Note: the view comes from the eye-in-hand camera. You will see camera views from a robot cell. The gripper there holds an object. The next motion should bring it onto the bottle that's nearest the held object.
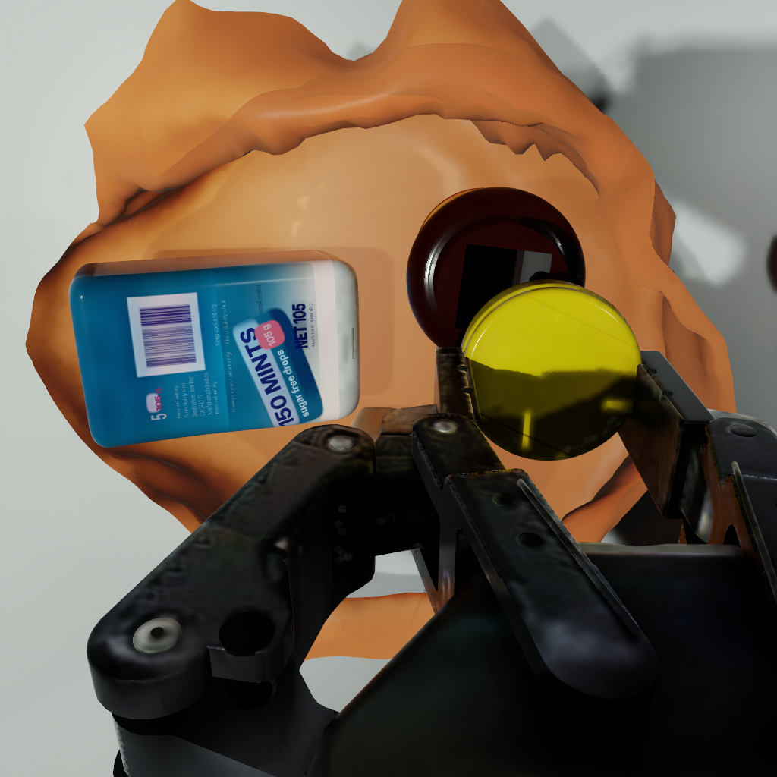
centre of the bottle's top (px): (502, 291)
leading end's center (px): (542, 362)
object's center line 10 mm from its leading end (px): (548, 373)
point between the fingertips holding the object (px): (541, 386)
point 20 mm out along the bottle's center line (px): (510, 303)
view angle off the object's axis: 16°
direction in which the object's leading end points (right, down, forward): [0.06, -0.28, 0.96]
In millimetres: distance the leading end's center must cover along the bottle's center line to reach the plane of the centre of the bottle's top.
Unclear from nearly end-on: roughly 0 to 14 mm. A look from the side would help.
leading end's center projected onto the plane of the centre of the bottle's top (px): (538, 355)
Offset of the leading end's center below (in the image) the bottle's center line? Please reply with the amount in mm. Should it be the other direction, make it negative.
15.8
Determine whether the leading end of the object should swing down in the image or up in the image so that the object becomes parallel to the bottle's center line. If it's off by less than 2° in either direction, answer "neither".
neither
